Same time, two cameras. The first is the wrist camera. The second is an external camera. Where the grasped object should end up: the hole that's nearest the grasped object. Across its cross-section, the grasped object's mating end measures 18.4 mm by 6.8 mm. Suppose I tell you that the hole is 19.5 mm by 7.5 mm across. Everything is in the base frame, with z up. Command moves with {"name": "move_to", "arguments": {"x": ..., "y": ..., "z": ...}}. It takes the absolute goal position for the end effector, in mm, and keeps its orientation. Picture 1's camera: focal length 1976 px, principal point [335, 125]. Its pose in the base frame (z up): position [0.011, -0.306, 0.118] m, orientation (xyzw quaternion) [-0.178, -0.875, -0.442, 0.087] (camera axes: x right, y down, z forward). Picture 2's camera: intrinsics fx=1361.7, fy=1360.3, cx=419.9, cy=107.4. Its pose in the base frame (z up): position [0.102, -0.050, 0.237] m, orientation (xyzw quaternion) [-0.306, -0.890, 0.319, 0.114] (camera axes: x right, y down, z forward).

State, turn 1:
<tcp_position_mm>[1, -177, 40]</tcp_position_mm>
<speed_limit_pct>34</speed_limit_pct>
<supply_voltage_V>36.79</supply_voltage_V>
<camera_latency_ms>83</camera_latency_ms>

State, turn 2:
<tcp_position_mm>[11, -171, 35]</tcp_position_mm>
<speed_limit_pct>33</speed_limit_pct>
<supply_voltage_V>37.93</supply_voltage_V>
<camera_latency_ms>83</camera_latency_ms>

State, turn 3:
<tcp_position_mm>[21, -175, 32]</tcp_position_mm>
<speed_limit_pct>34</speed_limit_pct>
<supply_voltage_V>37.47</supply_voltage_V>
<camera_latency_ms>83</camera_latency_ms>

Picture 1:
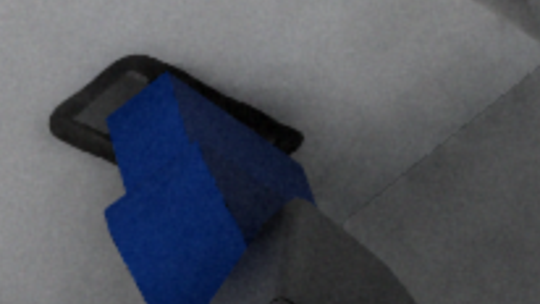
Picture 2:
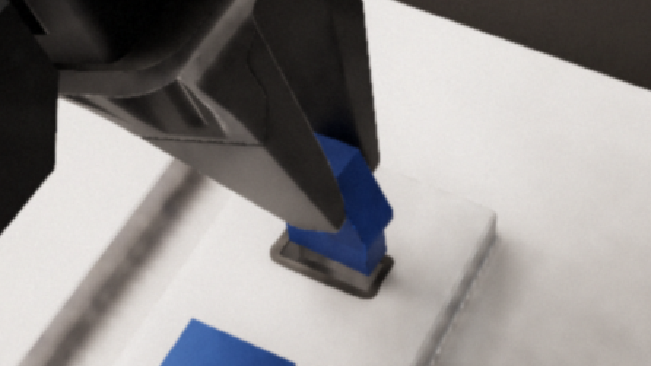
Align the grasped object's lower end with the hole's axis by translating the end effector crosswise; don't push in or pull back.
{"name": "move_to", "arguments": {"x": 23, "y": -175, "z": 32}}
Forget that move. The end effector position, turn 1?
[1, -177, 40]
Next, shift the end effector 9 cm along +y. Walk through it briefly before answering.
Now at [21, -175, 32]
Move by [0, 90, 0]
x: 21 + 0 = 21
y: -175 + 90 = -85
z: 32 + 0 = 32
Final answer: {"name": "move_to", "arguments": {"x": 21, "y": -85, "z": 32}}
